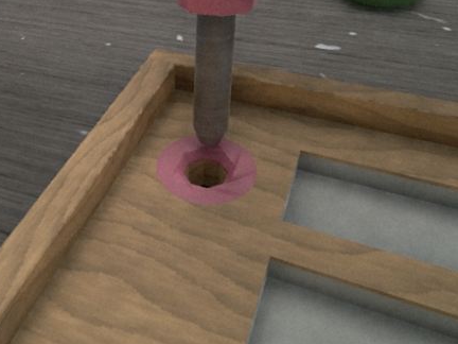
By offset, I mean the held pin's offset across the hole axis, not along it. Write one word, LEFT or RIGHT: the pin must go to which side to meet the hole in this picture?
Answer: LEFT
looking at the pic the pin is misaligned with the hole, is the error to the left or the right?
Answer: to the right
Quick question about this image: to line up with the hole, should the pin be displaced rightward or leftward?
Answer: It should be displaced leftward.
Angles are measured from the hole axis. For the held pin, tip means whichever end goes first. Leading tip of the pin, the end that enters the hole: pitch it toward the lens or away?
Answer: Away
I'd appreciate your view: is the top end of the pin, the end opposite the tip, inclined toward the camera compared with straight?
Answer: No
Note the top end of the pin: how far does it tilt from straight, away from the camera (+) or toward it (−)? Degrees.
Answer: 10.4°
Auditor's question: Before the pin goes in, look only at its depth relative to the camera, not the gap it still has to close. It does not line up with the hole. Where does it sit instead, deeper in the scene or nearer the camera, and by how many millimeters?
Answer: Deeper in the scene, 6.9 mm
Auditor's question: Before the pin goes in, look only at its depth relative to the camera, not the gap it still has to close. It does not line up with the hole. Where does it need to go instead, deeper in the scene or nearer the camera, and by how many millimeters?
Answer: Nearer the camera, 6.9 mm
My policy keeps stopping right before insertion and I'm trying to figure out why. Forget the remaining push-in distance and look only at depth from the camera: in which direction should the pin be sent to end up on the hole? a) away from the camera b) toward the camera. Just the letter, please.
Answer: b
